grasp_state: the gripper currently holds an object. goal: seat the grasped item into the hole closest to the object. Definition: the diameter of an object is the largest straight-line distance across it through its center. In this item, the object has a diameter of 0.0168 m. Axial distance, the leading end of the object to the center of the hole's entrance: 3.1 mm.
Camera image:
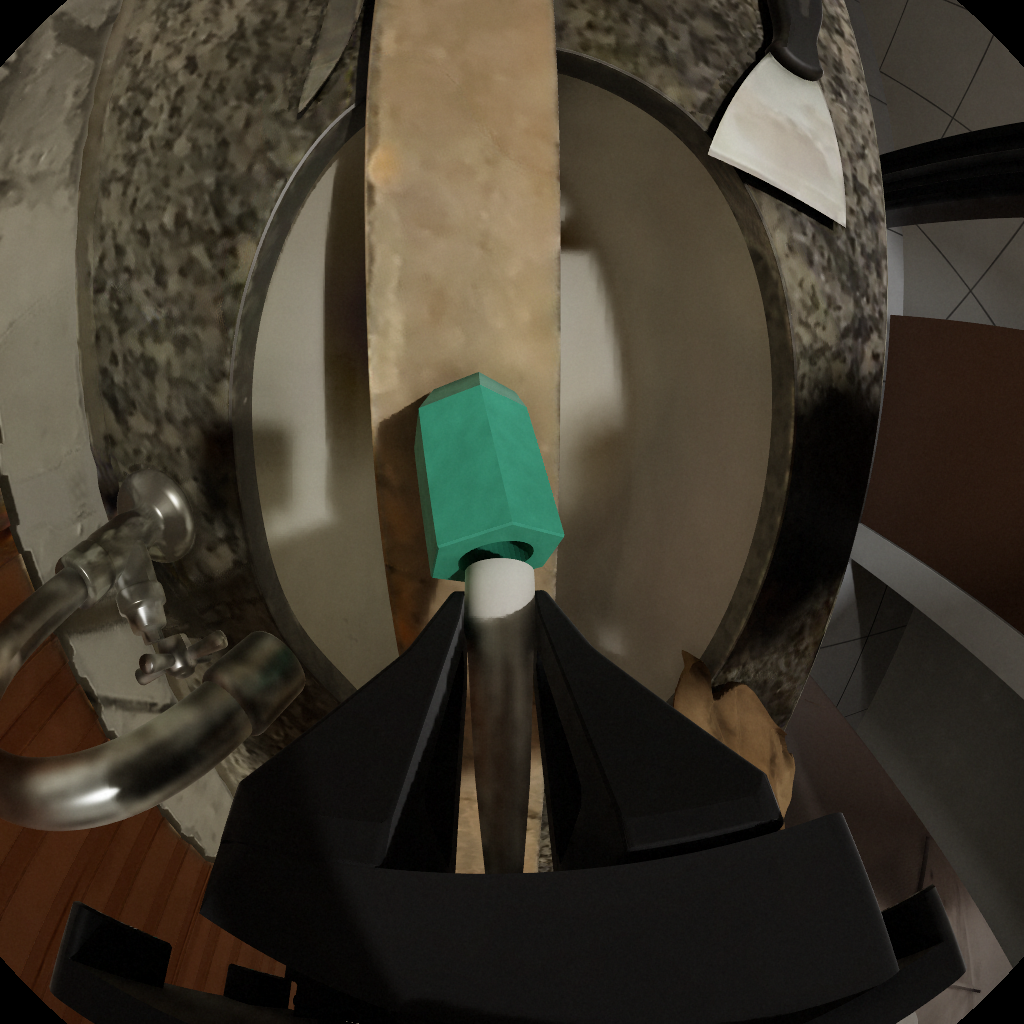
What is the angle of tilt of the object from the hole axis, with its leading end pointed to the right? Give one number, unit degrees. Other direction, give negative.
+10
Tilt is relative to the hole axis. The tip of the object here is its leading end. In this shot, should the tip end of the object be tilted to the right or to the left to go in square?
It should be tilted to the left.
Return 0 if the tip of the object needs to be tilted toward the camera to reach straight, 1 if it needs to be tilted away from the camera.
0
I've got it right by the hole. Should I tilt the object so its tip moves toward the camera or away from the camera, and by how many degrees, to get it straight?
Tip toward the camera, 4°
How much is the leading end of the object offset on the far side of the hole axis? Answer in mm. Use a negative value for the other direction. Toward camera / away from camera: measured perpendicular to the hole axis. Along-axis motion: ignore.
+2.2
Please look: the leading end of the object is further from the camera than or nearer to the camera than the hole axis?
Further
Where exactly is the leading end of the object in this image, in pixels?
(499, 573)
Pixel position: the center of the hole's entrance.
(496, 558)
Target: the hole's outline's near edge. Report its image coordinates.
(492, 542)
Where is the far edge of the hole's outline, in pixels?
(498, 571)
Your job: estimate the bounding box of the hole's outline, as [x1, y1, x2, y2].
[457, 540, 533, 573]
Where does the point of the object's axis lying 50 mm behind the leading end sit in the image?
(502, 785)
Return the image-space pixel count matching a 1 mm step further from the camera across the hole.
1.6
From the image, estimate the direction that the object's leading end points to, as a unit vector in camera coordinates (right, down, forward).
[-0.02, -0.85, 0.53]
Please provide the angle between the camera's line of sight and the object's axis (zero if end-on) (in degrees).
66 degrees
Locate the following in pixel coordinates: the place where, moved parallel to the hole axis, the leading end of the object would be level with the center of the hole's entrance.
(497, 561)
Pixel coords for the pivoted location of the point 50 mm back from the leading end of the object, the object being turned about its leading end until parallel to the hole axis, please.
(545, 779)
